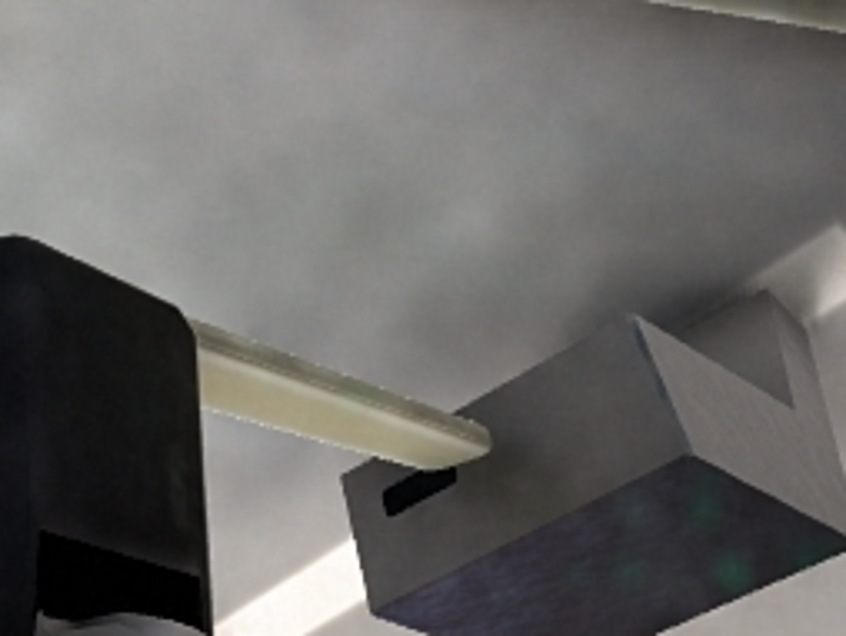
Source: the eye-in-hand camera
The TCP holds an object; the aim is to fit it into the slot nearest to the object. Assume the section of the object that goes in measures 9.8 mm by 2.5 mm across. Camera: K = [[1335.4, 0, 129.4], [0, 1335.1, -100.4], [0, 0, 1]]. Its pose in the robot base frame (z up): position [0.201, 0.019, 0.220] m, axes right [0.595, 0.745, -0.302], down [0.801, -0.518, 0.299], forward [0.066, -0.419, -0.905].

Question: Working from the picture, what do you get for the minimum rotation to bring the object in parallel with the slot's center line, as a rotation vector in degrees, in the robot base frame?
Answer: [2, -7, 2]
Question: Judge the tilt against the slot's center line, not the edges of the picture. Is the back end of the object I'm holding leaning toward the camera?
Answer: Yes.
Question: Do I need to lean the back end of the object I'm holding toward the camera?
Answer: No.
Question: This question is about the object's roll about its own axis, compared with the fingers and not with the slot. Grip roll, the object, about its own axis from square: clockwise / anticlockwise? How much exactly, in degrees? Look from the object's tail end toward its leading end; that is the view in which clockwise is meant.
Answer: 2° anticlockwise
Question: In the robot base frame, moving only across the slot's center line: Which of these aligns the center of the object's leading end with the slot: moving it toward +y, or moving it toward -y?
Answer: -y
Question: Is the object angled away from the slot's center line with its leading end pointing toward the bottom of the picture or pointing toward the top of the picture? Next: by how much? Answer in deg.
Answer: 4° up
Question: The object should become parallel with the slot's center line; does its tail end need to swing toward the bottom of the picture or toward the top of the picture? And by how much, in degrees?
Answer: 4° up
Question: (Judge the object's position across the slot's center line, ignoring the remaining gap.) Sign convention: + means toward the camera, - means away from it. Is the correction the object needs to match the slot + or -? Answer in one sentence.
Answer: The correction is -.
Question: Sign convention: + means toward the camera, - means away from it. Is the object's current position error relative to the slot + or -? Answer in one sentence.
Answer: The error is +.
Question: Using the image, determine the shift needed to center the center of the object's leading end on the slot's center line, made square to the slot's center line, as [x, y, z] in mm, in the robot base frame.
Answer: [1.1, -7.3, 0.6]
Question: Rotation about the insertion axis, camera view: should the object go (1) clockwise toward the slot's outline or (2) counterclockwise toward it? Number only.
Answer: 2
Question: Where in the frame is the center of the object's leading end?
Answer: (464, 451)
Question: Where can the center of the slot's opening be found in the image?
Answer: (419, 486)
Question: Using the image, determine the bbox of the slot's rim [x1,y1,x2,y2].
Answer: [382, 456, 457, 516]
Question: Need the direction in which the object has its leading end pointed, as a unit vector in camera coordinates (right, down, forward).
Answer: [0.68, 0.42, 0.60]
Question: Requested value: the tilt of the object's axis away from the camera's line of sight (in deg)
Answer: 31
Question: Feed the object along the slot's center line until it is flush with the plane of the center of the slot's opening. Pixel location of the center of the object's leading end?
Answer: (468, 453)
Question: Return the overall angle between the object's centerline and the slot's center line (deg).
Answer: 8
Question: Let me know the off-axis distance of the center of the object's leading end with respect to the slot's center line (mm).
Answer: 7.4
